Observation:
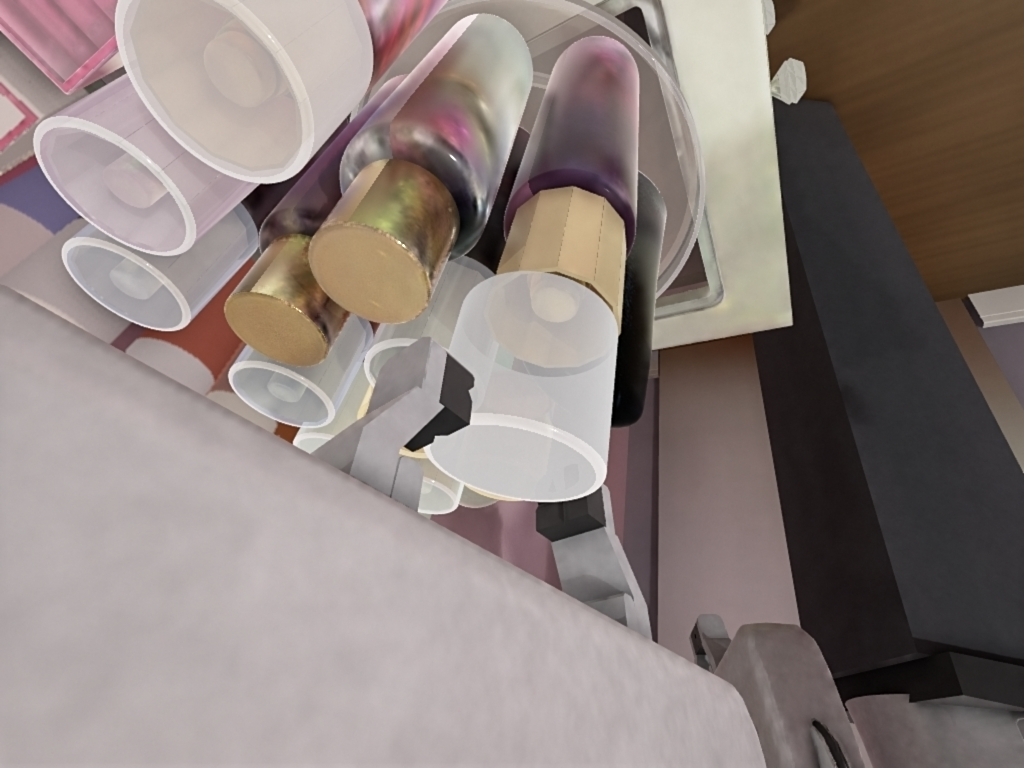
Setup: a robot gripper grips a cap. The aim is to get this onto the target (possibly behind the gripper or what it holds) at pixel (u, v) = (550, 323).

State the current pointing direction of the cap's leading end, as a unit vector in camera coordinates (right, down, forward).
[0.18, -0.82, 0.54]

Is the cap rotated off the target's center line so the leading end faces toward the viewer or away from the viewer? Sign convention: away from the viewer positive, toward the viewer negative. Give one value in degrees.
-5

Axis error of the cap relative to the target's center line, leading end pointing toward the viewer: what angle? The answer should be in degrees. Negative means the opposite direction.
5

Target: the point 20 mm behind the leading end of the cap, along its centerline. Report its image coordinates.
(527, 383)

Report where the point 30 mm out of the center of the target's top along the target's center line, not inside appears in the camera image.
(536, 398)

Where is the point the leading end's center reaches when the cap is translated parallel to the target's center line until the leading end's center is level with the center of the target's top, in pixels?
(539, 321)

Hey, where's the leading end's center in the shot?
(537, 330)

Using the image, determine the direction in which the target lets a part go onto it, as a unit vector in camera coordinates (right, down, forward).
[0.18, -0.77, 0.61]

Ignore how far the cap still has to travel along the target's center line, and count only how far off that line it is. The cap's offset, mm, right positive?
-3.6 mm

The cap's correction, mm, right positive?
3.6 mm
